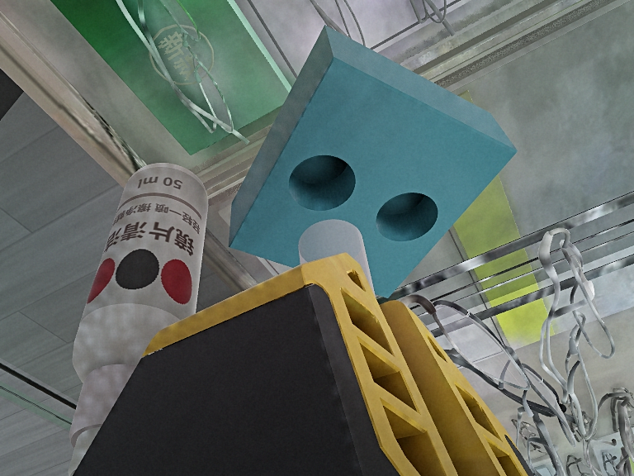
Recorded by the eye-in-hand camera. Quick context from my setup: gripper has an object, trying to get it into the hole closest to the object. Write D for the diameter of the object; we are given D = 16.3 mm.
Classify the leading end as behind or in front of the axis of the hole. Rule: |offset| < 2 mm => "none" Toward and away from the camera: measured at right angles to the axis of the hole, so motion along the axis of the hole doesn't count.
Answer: In front

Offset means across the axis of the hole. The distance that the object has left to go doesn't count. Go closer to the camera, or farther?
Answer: Farther.
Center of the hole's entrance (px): (322, 184)
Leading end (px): (330, 244)
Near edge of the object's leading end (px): (326, 219)
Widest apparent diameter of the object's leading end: 65 px
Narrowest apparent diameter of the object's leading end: 48 px
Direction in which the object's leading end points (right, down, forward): [-0.09, -0.65, 0.75]
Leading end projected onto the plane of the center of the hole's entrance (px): (319, 172)
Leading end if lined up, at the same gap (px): (333, 256)
